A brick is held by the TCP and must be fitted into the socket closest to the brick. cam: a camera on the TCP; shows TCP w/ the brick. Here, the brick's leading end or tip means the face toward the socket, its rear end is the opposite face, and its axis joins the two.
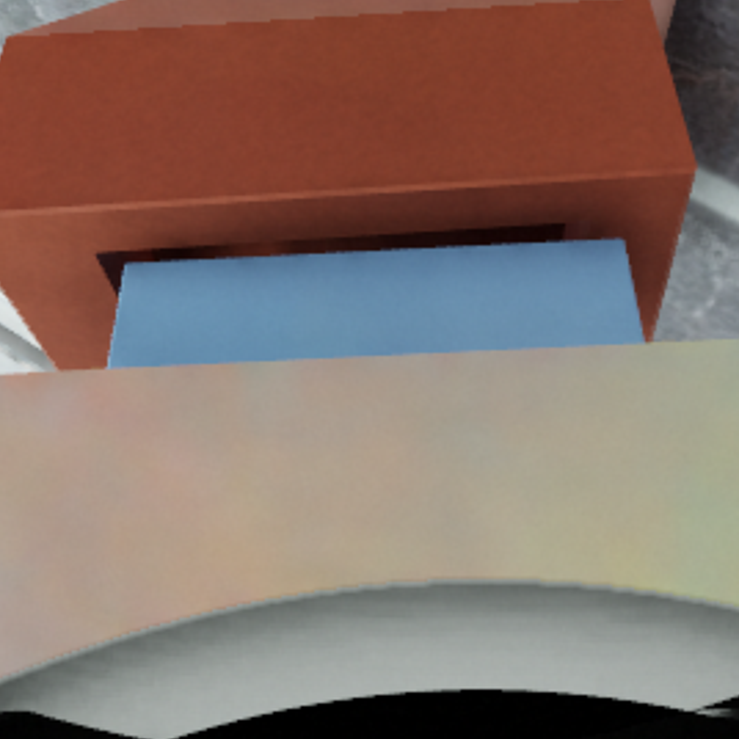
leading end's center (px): x=381, y=310
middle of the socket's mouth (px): x=354, y=301
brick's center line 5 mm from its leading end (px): x=382, y=343
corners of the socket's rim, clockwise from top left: x=94, y=252, x=590, y=221, x=573, y=342, x=155, y=369
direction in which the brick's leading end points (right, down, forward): [-0.05, -0.76, 0.64]
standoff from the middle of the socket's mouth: 3 mm
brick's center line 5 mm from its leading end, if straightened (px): x=382, y=343
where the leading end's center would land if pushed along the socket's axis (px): x=381, y=293

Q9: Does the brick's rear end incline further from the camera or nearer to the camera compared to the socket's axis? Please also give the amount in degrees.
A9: further, 1 degree

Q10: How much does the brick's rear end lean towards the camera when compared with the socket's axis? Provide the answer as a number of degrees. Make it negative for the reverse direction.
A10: -1

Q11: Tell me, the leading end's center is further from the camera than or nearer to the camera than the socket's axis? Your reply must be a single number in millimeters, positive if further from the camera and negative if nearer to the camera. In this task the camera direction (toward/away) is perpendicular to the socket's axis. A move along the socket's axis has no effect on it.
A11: -2

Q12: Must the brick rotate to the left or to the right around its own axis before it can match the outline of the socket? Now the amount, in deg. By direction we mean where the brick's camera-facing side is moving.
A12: left, 1 degree

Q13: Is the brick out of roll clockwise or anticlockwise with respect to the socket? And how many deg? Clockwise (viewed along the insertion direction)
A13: clockwise, 1 degree

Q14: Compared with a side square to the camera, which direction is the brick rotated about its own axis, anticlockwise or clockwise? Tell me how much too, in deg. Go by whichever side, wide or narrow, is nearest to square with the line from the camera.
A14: anticlockwise, 2 degrees
